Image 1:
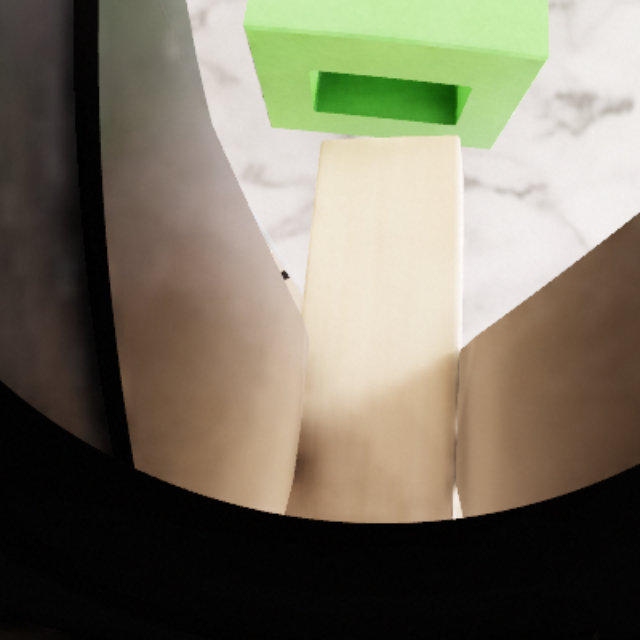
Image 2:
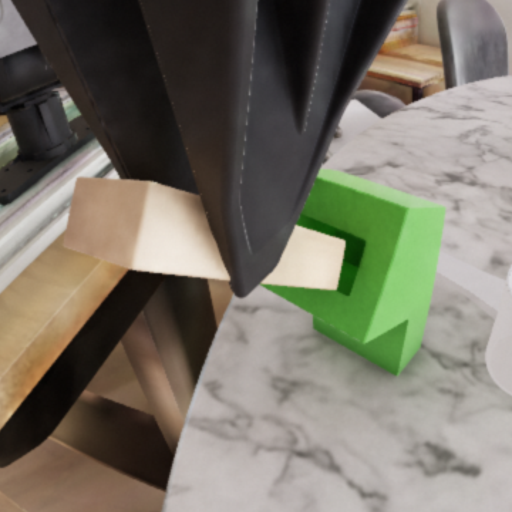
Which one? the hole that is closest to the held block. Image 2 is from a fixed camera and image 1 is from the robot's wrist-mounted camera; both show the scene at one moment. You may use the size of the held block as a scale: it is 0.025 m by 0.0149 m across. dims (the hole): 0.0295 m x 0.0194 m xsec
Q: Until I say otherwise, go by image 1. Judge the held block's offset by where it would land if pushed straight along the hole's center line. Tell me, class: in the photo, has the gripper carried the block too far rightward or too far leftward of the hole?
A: It has carried it too far rightward.
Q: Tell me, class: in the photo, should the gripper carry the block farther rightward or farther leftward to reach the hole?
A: It should carry it farther leftward.
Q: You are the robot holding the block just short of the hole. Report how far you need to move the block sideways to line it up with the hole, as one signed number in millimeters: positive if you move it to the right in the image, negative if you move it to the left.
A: -2.2 mm
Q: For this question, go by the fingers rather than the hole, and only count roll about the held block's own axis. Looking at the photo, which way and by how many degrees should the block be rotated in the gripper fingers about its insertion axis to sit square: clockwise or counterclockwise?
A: clockwise, 12°
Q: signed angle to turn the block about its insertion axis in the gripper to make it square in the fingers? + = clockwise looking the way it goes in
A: +12°
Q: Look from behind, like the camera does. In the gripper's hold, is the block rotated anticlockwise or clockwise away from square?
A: It's rotated anticlockwise by 12 degrees.
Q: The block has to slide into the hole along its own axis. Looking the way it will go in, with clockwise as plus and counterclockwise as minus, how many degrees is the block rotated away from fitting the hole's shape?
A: -13°
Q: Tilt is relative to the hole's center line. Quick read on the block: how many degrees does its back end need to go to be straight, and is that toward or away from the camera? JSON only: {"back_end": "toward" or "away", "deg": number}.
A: {"back_end": "away", "deg": 13}
